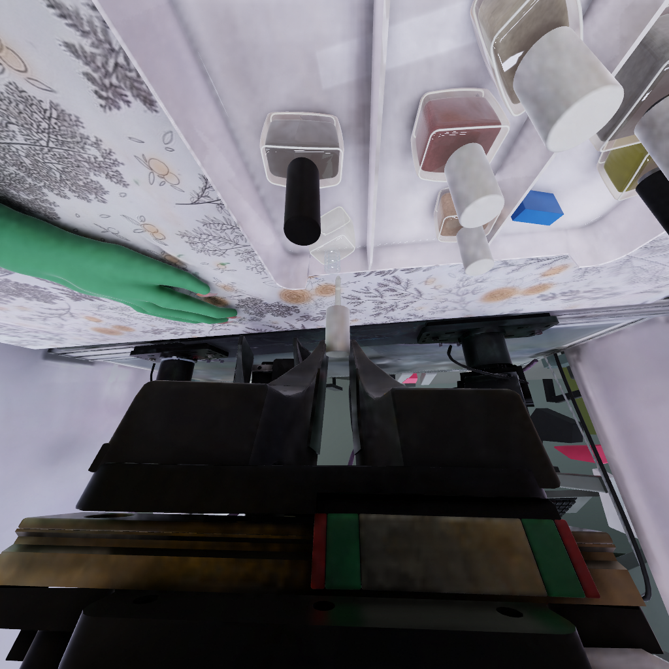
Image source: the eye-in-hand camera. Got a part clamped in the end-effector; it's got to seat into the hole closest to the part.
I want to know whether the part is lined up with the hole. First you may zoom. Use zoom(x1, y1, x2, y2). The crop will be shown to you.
zoom(280, 240, 380, 340)
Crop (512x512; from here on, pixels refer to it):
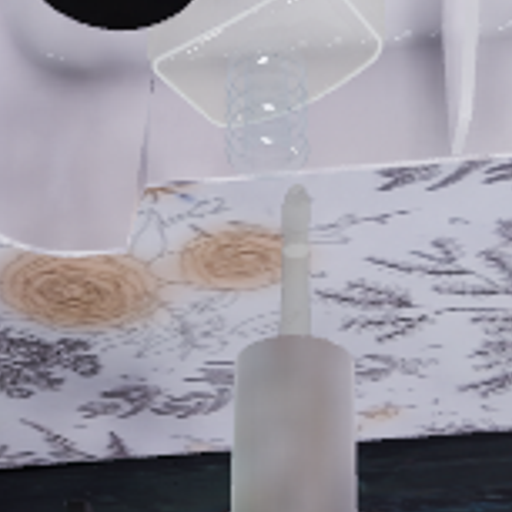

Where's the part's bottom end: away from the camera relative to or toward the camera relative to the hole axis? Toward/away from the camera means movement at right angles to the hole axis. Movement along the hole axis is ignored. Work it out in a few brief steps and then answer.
Leading end at (296, 188), hole at (267, 158)
Gap along the axis ≈ 2.8 mm
Pushed straight in, it lands at (295, 171)
Its miss has a component of 13.9 px away from the camera
Scale that way ≈ 4.51 px/mm
Offset = 13.9 / 4.51 = 3.1 mm
=> away

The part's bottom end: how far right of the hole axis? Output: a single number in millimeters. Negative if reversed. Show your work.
Leading end at (296, 188), hole at (267, 158)
Gap along the axis ≈ 2.8 mm
Pushed straight in, it lands at (295, 171)
Its miss has a component of 27.9 px right
Scale that way ≈ 7.26 px/mm
Offset = 27.9 / 7.26 = 3.8 mm
=> +3.8
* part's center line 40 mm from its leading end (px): (293, 455)
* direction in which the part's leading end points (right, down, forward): [0.01, -0.93, 0.36]
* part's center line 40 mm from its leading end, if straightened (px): (302, 456)
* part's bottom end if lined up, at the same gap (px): (267, 175)
